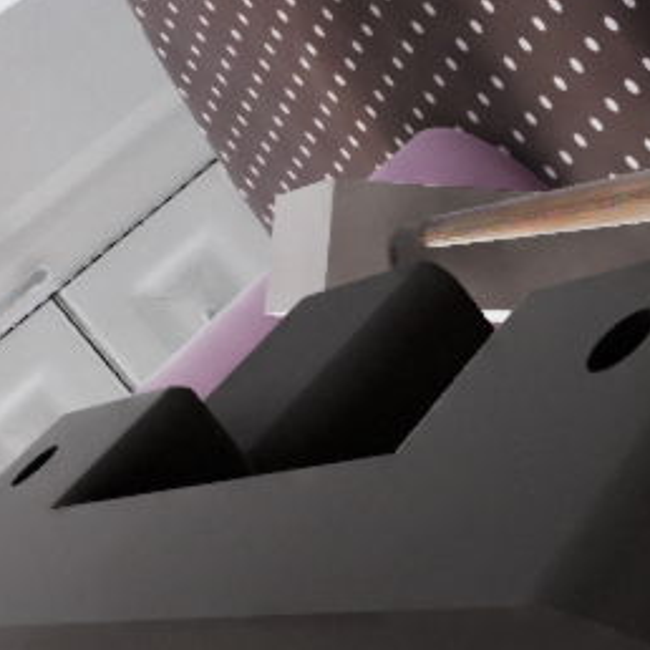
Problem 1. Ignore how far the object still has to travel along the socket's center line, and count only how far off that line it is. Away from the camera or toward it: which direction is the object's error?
Away from the camera.
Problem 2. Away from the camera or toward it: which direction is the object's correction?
Toward the camera.
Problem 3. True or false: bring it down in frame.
True
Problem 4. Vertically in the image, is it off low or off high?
High
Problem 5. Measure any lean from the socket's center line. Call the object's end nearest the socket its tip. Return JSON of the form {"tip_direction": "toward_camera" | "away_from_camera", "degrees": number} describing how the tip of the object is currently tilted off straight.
{"tip_direction": "toward_camera", "degrees": 3}
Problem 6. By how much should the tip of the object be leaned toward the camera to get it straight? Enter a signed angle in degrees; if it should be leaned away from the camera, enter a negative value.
-3°
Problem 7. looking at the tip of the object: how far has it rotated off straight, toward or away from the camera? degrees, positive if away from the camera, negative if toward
-3°
